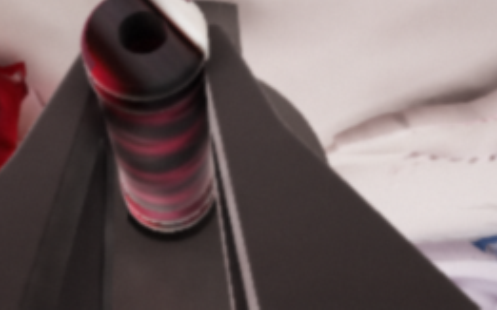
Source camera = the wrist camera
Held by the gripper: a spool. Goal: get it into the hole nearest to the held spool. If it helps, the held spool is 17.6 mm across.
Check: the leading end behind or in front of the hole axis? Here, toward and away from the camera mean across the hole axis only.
In front

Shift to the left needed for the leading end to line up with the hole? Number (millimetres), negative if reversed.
0

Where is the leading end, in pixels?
[169, 187]

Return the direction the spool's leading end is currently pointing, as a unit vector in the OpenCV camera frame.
[0.06, 0.57, 0.82]

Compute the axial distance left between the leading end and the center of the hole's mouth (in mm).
15

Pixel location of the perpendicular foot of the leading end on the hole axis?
[164, 162]

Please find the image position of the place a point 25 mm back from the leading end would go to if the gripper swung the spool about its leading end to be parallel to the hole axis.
[158, 125]

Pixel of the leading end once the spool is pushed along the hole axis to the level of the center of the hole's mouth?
[175, 218]
